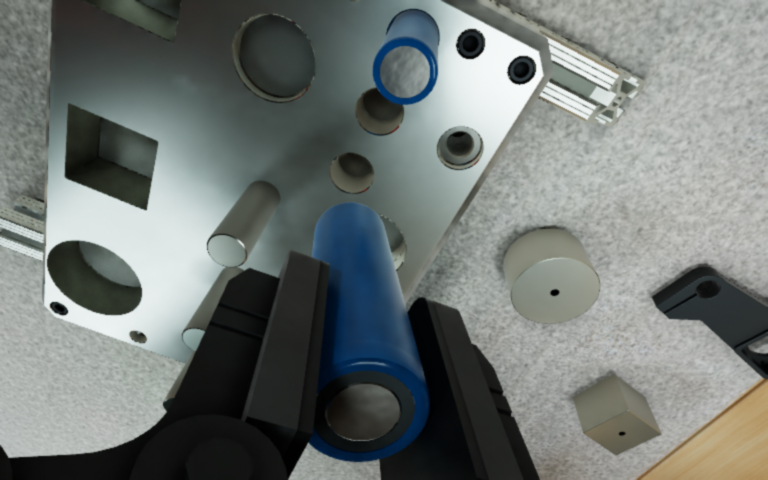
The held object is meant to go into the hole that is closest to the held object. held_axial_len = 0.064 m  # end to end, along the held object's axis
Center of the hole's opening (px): [379, 112]
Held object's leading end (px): [350, 234]
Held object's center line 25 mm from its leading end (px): [353, 279]
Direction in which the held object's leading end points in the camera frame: [-0.10, -0.38, 0.92]
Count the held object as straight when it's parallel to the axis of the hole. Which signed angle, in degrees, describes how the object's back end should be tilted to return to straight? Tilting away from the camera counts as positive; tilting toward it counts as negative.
+13°
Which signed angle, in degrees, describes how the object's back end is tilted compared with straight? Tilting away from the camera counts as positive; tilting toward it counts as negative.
-13°
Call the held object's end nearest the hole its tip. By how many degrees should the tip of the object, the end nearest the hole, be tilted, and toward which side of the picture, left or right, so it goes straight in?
7° to the right
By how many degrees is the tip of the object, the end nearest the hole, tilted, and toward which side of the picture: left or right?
7° to the left
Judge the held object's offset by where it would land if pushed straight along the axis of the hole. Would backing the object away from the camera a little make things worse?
Yes
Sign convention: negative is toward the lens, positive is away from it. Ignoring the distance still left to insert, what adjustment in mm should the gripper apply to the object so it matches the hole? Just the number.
-5.8
